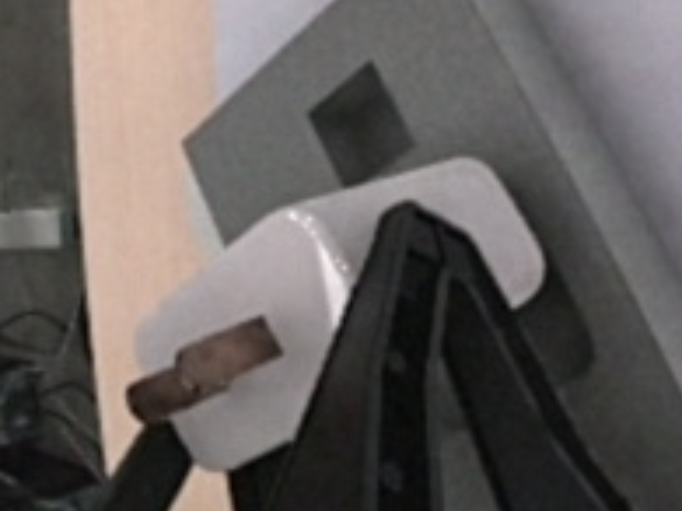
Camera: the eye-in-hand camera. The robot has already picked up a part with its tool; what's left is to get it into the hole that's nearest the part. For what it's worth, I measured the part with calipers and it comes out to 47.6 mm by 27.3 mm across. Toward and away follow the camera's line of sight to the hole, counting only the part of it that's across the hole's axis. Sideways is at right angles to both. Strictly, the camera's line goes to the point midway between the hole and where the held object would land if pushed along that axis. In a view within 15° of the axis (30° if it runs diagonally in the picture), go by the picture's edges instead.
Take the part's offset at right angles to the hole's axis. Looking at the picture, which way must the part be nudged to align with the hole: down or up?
Down
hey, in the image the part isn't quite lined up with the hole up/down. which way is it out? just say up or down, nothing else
up
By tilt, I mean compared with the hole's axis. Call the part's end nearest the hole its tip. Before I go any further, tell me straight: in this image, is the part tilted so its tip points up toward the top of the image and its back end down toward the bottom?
Yes
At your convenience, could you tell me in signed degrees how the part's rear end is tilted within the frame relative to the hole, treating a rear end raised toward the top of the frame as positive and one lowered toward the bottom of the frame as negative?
-6°
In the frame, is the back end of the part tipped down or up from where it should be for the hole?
down
